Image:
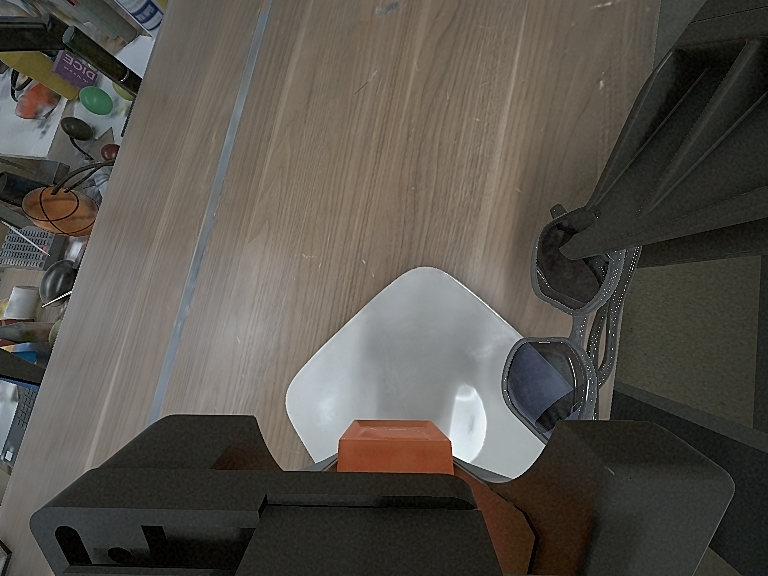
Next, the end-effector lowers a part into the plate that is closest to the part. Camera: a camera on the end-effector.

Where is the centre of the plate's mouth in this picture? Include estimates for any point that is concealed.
(421, 416)

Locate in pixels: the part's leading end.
(392, 466)

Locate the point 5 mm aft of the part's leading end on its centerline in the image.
(392, 469)

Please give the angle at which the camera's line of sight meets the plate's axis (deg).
22

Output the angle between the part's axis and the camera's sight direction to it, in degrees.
17

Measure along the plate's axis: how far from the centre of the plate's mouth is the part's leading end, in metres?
0.0468 m

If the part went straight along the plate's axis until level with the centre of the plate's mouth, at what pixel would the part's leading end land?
(405, 432)

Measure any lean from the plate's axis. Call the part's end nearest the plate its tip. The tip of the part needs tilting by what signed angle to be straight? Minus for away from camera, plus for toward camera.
+17°

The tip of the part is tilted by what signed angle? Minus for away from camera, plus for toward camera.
-17°

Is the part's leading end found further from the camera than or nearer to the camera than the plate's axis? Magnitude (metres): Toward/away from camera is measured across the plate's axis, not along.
0.0178 m further

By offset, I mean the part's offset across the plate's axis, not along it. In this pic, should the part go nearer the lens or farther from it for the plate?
Nearer

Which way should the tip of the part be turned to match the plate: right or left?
Right

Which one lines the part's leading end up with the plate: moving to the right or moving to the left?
right

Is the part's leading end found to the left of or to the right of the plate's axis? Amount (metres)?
0.0085 m left
